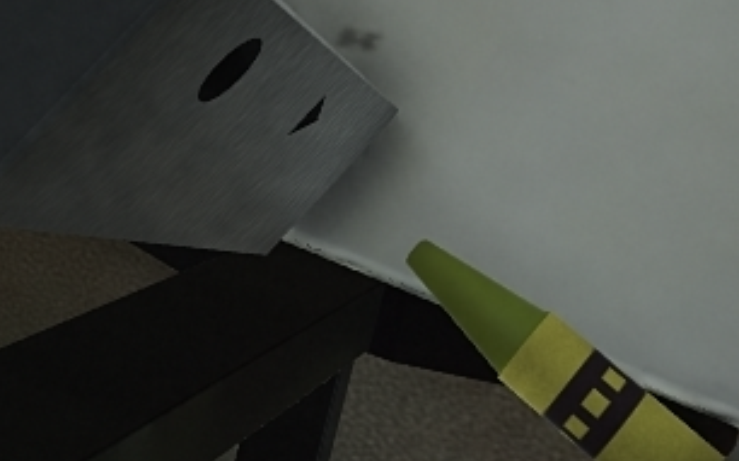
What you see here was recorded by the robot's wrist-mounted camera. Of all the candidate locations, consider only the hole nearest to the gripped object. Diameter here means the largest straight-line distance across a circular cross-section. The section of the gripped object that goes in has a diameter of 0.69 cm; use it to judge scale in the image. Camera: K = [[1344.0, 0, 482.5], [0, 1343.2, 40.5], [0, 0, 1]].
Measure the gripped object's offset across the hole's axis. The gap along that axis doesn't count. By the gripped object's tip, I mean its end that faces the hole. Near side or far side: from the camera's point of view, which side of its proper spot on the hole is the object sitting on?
Far side

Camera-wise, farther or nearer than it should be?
Farther

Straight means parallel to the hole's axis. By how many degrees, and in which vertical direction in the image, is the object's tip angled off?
3° down

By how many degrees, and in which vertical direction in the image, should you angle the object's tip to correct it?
3° up

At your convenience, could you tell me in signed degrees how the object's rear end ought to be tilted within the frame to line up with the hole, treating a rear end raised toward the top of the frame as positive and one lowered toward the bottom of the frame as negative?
-3°
